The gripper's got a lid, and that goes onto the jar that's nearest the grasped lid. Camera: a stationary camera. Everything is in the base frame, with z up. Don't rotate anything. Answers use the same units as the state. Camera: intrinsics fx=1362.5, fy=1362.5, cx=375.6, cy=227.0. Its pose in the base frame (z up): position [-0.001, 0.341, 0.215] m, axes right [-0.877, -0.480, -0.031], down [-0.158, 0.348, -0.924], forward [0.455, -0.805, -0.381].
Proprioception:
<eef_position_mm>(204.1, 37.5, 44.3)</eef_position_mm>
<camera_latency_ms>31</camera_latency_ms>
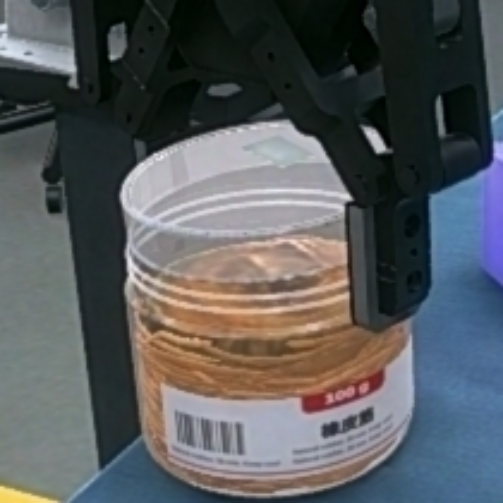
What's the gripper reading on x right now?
204.1

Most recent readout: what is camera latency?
31 ms
